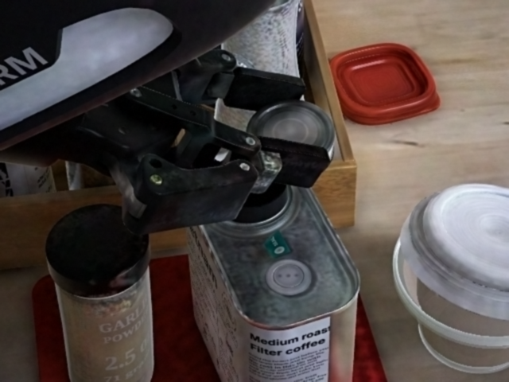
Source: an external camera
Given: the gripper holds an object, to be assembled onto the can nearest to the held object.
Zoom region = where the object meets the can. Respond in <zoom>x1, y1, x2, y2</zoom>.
<zoom>140, 20, 390, 270</zoom>
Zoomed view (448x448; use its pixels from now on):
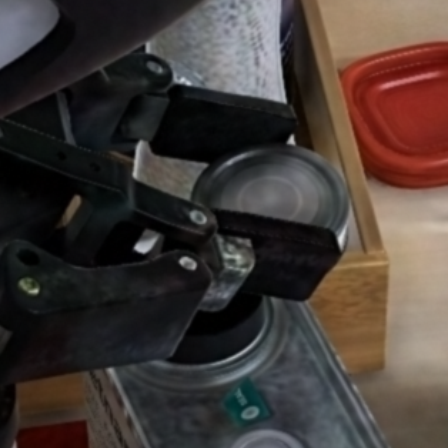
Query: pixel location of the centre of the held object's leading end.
(270, 230)
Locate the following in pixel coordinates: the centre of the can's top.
(194, 286)
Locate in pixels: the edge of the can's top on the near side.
(194, 338)
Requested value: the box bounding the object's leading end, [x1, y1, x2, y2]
[192, 171, 347, 292]
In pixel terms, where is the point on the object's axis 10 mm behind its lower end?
(269, 207)
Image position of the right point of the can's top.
(265, 285)
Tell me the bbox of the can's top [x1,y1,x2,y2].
[123, 237, 264, 338]
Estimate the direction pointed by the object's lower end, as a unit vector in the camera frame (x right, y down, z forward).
[0.03, 0.60, 0.80]
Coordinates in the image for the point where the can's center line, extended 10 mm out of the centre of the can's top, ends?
(193, 260)
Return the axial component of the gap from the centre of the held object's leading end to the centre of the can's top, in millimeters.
6
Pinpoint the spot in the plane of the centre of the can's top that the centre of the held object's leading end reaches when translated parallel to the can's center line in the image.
(270, 246)
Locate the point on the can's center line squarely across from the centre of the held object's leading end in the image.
(193, 271)
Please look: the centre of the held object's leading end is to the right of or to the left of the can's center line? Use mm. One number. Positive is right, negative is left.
21
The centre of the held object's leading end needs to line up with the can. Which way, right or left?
left
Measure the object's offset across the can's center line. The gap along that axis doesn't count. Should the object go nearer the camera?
Yes
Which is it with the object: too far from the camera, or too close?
Too far from the camera, 15 mm.
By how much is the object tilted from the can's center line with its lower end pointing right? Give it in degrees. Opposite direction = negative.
0.5
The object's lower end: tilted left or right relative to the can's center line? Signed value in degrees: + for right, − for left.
0.5
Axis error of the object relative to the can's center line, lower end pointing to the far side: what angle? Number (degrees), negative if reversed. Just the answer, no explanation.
7.1
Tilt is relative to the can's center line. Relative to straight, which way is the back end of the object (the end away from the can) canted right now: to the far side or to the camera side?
Camera side
